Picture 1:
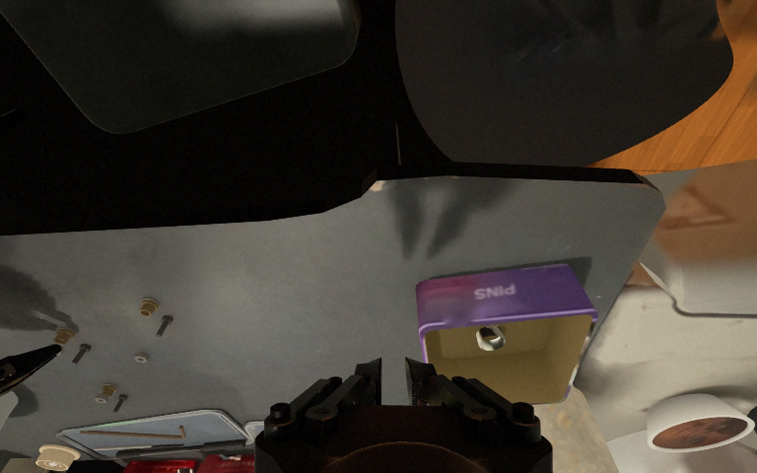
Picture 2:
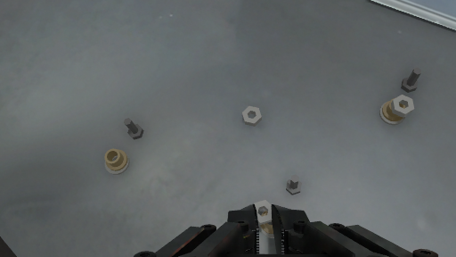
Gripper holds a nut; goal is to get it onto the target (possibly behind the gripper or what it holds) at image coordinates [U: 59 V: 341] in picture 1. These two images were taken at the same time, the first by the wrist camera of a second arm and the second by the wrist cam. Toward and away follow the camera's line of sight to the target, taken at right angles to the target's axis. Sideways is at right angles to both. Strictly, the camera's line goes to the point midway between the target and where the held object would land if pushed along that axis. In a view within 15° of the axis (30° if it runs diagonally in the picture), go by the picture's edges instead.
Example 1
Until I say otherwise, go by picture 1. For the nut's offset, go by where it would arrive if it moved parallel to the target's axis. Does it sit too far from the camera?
No.
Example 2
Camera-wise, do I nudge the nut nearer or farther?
farther
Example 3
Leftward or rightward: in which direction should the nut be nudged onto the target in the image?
Leftward
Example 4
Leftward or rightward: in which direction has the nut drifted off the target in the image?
Rightward
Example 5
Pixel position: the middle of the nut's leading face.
[57, 347]
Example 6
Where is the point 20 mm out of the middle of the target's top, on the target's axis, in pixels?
[44, 360]
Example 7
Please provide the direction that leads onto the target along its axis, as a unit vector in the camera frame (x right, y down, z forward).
[0.00, -0.63, 0.77]
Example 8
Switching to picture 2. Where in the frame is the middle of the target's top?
[271, 218]
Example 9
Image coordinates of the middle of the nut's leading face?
[262, 213]
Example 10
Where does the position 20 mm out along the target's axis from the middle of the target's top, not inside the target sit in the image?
[271, 211]
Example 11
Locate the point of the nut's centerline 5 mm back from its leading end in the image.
[263, 211]
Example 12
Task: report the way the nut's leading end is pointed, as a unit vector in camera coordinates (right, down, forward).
[0.03, 0.42, 0.91]
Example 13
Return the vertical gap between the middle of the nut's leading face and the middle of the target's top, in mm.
7.7 mm
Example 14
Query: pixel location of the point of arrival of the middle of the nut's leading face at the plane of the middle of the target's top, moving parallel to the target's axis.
[263, 216]
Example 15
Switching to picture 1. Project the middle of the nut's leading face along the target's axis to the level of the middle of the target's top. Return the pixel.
[63, 339]
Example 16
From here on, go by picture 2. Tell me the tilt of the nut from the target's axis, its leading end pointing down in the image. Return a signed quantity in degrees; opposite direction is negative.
2
